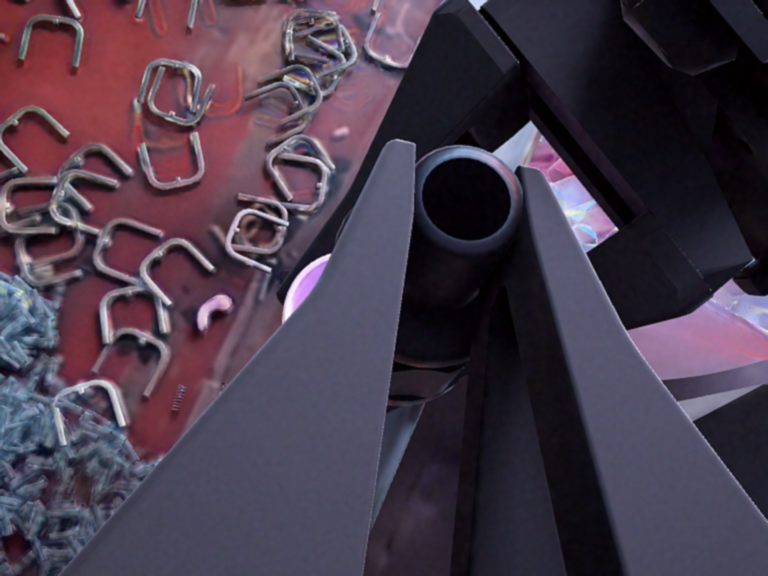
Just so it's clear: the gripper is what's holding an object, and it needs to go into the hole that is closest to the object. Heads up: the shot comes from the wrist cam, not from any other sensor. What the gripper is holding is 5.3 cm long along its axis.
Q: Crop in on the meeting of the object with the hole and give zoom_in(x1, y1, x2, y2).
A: zoom_in(120, 110, 500, 490)
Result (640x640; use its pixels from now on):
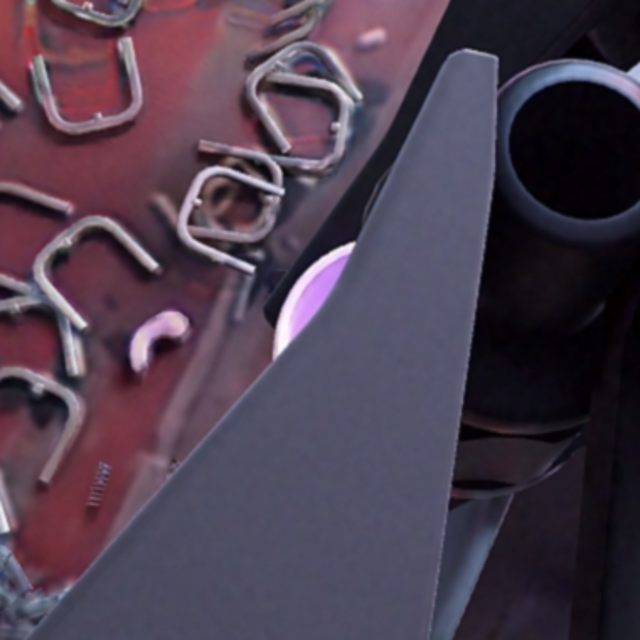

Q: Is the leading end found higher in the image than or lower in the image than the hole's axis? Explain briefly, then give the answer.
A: Leading end at [467, 367], hole at [398, 354]
Gap along the axis ≈ 33.5 mm
Pushed straight in, it lands at [429, 414]
Its miss has a component of 59.8 px down in the image
Scale that way ≈ 7.97 px/mm
Offset = 59.8 / 7.97 = 7.5 mm
Answer: Lower

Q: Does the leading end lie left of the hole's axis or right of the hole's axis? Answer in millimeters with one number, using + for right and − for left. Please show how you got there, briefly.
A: Leading end at [467, 367], hole at [398, 354]
Gap along the axis ≈ 33.5 mm
Pushed straight in, it lands at [429, 414]
Its miss has a component of 31.8 px right
Scale that way ≈ 8.03 px/mm
Offset = 31.8 / 8.03 = 4.0 mm
Answer: 4.0

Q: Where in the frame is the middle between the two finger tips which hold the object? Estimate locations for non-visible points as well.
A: [563, 125]

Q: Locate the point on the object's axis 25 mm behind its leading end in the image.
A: [511, 285]

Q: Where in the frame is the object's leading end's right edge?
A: [599, 370]

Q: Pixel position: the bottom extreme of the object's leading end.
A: [470, 501]

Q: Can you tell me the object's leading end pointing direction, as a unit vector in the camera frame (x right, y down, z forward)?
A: [-0.14, 0.33, 0.94]

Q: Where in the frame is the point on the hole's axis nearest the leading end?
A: [429, 294]

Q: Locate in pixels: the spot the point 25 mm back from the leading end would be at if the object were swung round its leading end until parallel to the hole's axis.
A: [509, 316]

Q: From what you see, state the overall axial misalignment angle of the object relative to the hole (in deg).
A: 6
